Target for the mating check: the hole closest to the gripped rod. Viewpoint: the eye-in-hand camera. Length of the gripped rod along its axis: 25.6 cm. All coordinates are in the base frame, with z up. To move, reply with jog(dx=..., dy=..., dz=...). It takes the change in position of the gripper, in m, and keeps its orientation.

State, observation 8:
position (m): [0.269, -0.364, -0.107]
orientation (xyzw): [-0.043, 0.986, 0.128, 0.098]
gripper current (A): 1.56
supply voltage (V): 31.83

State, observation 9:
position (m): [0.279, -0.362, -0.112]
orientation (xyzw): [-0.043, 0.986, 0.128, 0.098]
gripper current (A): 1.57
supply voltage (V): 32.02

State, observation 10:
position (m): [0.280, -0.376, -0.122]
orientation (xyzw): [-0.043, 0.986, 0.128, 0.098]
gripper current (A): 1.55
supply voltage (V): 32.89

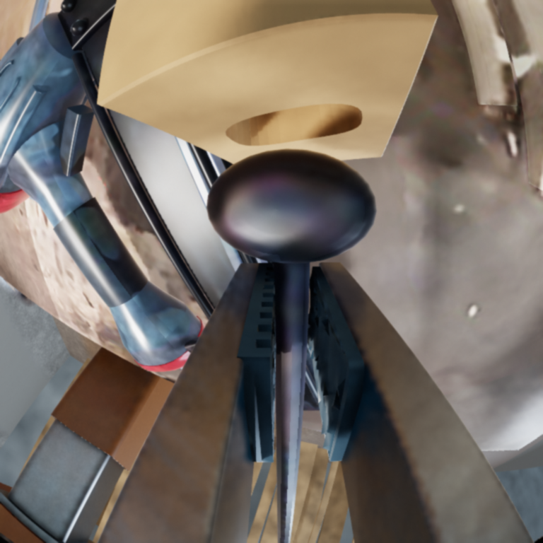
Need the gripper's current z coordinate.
-0.122 m
